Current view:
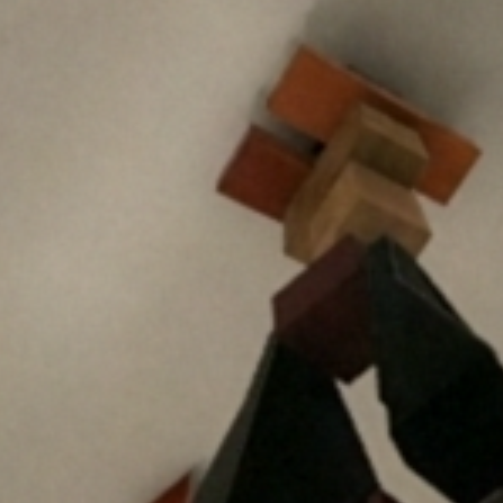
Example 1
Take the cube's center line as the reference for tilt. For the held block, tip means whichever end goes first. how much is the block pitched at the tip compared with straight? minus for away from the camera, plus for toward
+8°
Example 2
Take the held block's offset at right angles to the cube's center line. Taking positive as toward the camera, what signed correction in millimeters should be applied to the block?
-7.8 mm
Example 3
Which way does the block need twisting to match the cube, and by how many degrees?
Counterclockwise, 16°
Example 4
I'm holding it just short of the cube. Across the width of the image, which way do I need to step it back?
To the right.
